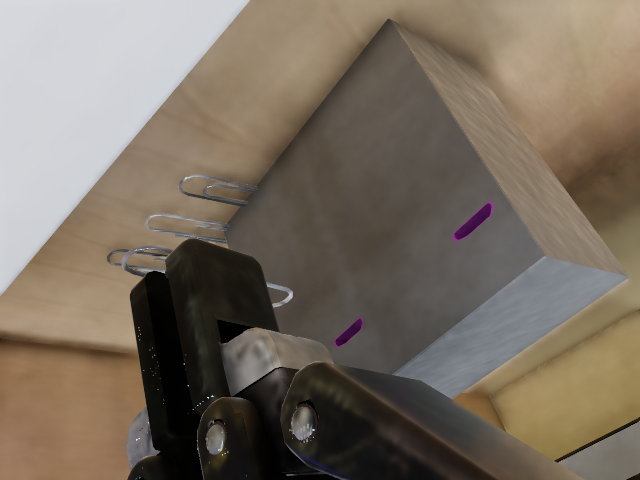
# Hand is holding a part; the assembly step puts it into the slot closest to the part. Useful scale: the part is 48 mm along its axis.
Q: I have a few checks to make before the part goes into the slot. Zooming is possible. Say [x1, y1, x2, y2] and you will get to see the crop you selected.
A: [240, 210, 390, 360]
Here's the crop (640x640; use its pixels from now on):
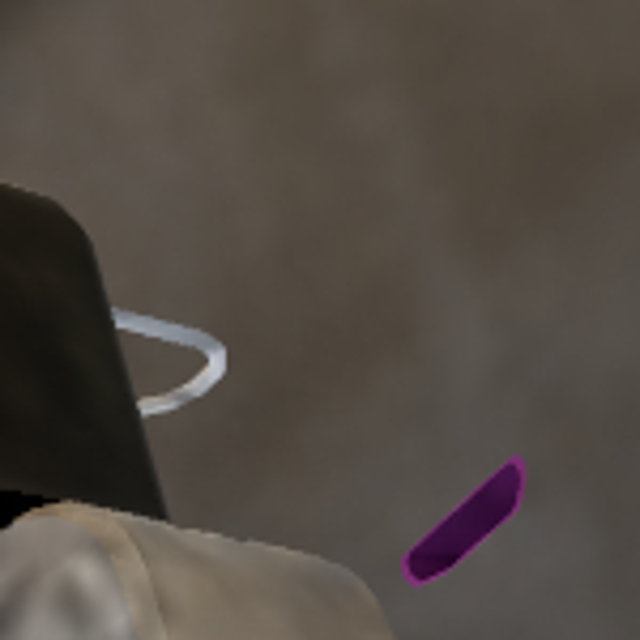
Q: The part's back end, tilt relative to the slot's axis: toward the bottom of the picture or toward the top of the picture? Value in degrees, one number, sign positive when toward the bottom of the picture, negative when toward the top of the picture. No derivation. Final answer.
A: -7
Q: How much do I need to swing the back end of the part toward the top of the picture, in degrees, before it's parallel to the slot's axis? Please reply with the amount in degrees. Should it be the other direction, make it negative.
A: -7
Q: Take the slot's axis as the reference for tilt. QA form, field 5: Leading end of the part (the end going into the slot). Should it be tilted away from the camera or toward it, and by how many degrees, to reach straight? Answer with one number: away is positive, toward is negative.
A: -7°
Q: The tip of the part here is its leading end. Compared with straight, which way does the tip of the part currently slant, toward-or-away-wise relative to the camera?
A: Away from the camera
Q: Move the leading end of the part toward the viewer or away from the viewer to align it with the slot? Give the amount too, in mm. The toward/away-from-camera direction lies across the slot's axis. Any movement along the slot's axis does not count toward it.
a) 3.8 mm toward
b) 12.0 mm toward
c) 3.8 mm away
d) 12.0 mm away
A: a
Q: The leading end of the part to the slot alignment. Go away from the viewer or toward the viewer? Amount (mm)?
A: toward, 3.8 mm
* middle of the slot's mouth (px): (465, 527)
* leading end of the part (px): (203, 389)
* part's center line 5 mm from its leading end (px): (145, 373)
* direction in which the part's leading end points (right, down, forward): [0.66, 0.26, 0.71]
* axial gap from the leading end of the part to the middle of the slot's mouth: 19.1 mm
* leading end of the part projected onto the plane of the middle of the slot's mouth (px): (433, 411)
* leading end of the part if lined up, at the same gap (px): (232, 513)
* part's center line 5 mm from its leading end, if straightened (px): (137, 382)
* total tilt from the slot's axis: 10°
